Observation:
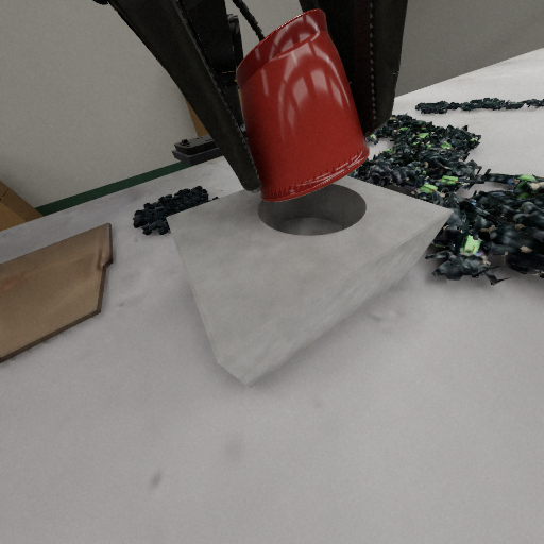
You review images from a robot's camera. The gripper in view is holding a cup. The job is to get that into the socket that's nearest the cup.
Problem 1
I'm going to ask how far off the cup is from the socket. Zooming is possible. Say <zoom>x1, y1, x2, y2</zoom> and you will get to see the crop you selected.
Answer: <zoom>150, 0, 460, 310</zoom>
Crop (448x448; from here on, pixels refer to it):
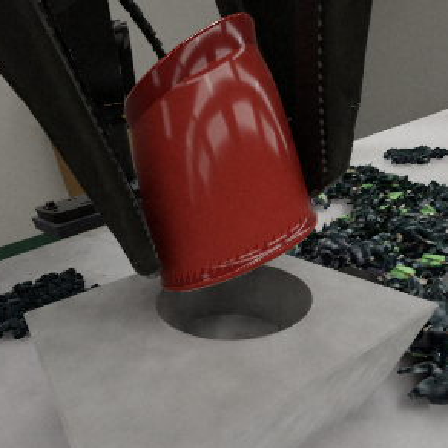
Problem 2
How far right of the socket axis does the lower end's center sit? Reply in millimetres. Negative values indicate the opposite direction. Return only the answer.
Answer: -0.5
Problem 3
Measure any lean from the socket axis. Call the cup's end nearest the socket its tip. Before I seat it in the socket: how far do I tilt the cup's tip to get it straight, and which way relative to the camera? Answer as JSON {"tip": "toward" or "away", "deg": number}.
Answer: {"tip": "away", "deg": 6}
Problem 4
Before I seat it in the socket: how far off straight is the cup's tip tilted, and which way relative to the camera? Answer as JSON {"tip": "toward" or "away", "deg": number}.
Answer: {"tip": "toward", "deg": 6}
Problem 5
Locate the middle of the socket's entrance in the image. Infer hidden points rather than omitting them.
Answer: x=230, y=294
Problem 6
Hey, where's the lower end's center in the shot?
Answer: x=230, y=253
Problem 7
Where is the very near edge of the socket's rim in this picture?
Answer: x=227, y=340
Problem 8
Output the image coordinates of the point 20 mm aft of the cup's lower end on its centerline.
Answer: x=204, y=153
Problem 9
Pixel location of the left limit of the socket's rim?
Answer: x=157, y=296
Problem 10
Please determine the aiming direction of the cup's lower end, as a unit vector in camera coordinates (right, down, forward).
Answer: [0.40, 0.71, 0.58]
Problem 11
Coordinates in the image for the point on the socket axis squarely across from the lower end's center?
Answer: x=232, y=254
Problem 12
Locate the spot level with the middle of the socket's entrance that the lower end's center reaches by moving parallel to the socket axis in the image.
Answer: x=228, y=293
